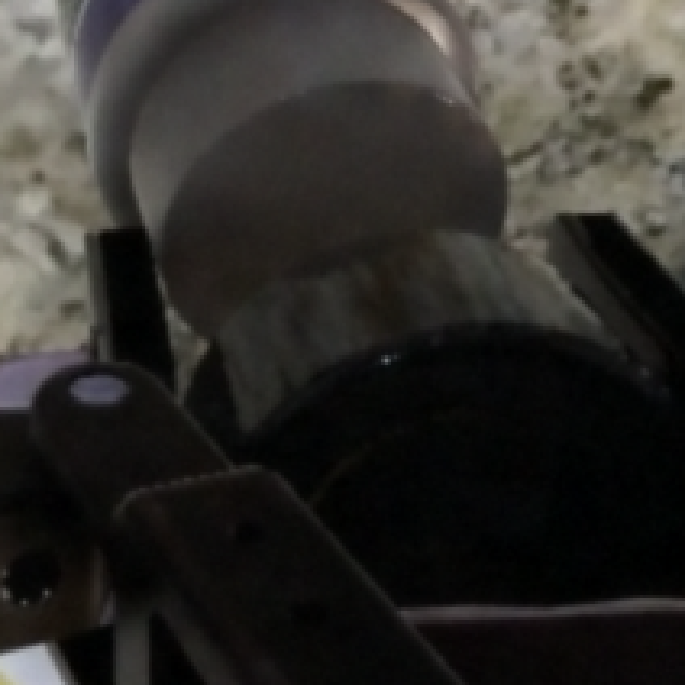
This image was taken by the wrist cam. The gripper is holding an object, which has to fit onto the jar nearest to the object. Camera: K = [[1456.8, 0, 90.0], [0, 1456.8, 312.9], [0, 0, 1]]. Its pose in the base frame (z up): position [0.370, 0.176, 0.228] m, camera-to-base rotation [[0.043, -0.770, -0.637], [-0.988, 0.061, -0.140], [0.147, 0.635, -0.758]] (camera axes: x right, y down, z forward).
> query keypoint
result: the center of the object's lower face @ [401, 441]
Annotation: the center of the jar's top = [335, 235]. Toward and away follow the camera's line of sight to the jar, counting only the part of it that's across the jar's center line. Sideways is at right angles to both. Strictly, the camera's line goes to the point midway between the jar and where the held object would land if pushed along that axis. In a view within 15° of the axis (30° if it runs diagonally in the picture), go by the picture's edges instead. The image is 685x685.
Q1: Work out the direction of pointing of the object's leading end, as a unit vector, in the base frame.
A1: [-0.27, -0.11, -0.96]

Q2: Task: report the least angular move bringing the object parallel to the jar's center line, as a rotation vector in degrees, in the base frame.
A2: [6, -15, 0]

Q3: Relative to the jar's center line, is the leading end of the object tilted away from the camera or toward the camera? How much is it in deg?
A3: 17° away

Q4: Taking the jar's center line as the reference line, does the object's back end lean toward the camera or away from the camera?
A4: Toward

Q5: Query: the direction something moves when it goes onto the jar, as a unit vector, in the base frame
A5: [0.00, 0.00, -1.00]

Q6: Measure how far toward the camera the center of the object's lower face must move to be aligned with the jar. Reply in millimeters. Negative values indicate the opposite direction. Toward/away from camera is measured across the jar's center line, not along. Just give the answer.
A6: 6.9

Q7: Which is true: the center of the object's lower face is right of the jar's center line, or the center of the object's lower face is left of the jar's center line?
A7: Left

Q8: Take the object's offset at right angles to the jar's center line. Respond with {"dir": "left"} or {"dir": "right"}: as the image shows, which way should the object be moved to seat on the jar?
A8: {"dir": "right"}

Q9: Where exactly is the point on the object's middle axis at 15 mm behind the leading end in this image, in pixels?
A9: [441, 523]

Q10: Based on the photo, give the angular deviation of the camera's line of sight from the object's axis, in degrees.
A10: 33

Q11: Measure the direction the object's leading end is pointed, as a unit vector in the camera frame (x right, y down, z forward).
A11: [-0.05, -0.41, 0.91]

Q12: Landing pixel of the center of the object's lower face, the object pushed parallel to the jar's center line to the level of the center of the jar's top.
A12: [333, 287]

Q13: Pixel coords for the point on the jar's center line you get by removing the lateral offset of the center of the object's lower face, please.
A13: [405, 387]
